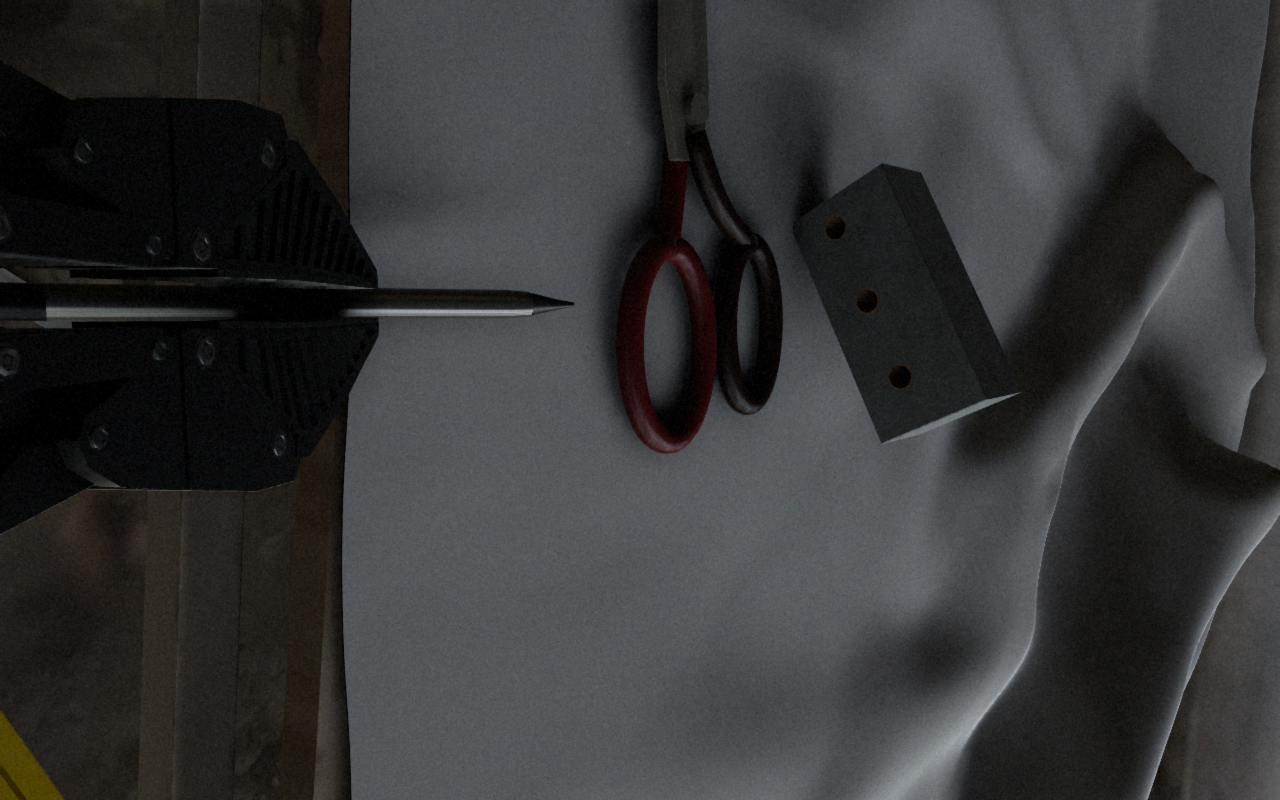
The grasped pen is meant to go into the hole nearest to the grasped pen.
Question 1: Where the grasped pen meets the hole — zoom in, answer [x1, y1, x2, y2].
[380, 20, 900, 540]
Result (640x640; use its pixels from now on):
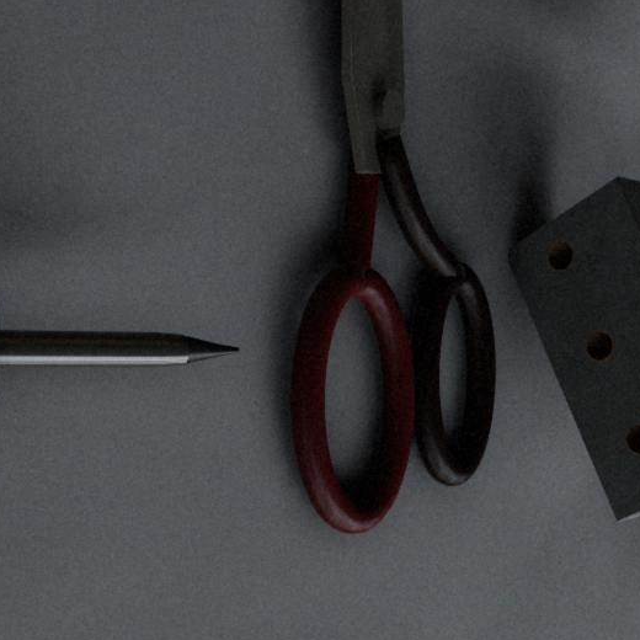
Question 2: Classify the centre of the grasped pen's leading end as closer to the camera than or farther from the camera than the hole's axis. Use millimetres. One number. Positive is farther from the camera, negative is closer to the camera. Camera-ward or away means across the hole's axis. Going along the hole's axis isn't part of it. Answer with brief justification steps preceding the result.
Leading end at [239, 350], hole at [599, 346]
Gap along the axis ≈ 156.7 mm
Pushed straight in, it lands at [589, 346]
Its miss has a component of 9.6 px farther from the camera
Scale that way ≈ 2.81 px/mm
Offset = 9.6 / 2.81 = 3.4 mm
Answer: +3.4
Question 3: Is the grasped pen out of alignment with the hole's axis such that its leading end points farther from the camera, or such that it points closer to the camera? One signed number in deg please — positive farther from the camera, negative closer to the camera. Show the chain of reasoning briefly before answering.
Leading end at [239, 350]
30 mm back along its center line: [111, 349]
If it were straight, that would be at [129, 351]
The difference has a component of 21.4 px farther from the camera
At about 3.07 px/mm, that's 21.4 / 3.07 = 7.0 mm
Its rear end leans asin(7.0 / 30) = 13° that way, so its leading end points closer to the camera
Answer: -13
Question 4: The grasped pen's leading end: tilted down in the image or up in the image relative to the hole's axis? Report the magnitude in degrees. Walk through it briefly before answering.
Leading end at [239, 350]
30 mm back along its center line: [111, 349]
If it were straight, that would be at [129, 351]
The difference has a component of 1.8 px up in the image
At about 4.99 px/mm, that's 1.8 / 4.99 = 0.4 mm
Its rear end leans asin(0.4 / 30) = 1° that way, so its leading end points down in the image
Answer: 1° down
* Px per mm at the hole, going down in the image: 3.1
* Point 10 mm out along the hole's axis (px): [584, 346]
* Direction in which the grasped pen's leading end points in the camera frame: [0.83, -0.06, 0.56]
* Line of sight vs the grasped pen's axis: 60°
